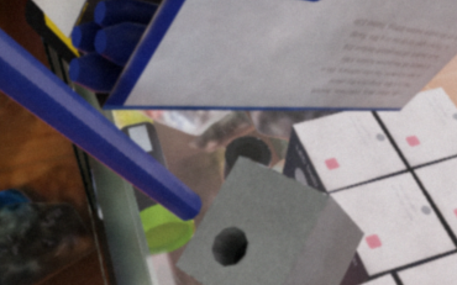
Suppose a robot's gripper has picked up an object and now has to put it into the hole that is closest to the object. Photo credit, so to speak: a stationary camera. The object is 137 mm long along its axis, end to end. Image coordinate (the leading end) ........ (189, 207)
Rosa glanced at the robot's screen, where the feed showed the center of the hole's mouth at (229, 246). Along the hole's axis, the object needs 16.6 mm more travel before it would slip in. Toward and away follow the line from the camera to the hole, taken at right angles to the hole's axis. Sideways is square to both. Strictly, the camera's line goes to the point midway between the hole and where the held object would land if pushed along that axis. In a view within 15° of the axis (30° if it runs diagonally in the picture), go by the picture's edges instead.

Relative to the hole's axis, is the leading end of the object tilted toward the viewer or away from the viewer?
Toward
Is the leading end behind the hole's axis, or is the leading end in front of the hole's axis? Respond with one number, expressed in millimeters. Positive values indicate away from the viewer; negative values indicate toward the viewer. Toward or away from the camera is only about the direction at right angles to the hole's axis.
+7.0
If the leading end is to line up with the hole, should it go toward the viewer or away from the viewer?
Toward
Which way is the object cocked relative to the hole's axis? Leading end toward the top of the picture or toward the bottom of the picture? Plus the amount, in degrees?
Down, 3°
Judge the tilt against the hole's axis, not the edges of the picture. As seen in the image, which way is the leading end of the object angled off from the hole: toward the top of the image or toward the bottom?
bottom
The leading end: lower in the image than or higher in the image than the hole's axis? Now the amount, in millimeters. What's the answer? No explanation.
Higher, 2.8 mm
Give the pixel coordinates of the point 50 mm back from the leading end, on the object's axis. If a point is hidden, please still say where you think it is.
(61, 108)
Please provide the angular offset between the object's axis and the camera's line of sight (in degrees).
42°
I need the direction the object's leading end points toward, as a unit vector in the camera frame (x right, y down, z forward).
[0.49, 0.55, 0.67]
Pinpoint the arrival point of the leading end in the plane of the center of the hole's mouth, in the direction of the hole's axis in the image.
(217, 226)
